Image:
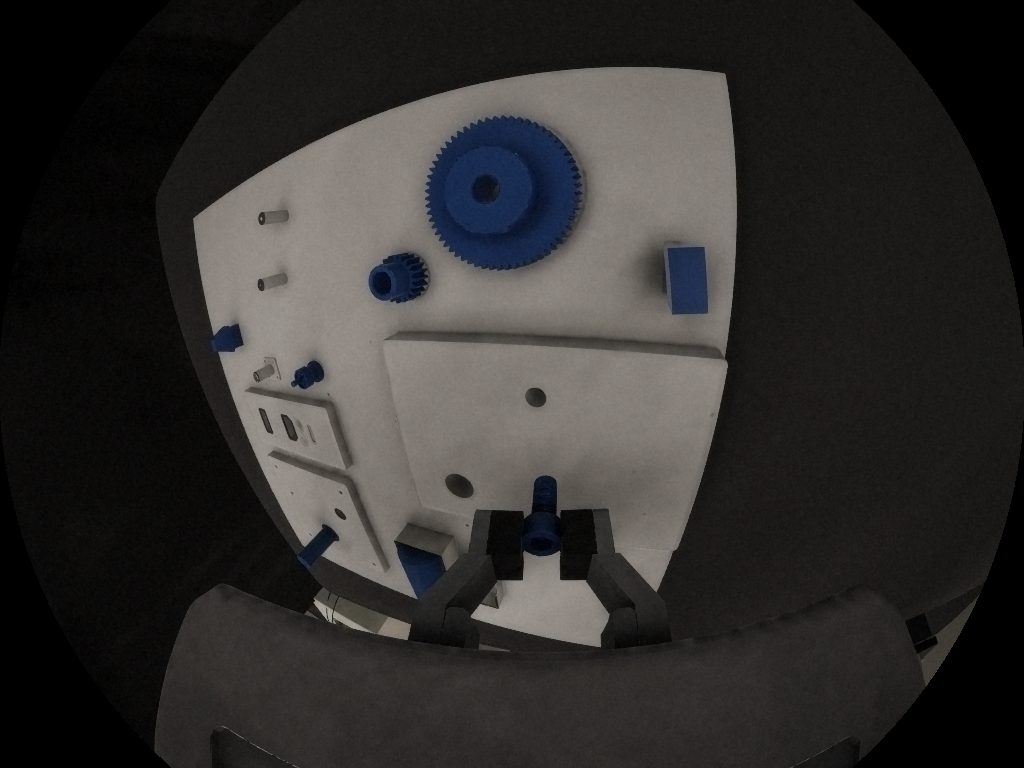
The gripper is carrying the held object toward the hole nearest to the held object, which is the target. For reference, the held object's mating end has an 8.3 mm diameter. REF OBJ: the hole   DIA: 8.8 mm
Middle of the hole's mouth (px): [535, 397]
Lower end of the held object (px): [545, 482]
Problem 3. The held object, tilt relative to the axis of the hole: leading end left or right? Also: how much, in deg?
11 deg left
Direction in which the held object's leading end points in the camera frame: [0.12, -0.42, 0.90]
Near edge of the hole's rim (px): [539, 389]
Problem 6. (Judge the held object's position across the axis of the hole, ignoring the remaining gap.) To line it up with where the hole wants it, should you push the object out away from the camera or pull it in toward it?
Pull in
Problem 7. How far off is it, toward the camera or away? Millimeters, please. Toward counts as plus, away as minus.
-12.7 mm
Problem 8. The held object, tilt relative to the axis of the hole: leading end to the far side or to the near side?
Far side
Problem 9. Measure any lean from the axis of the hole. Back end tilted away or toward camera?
toward
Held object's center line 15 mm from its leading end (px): [543, 512]
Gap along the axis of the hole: 30.3 mm
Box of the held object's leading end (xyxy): [534, 474, 556, 491]
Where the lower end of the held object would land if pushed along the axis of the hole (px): [562, 438]
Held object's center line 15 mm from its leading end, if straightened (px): [534, 511]
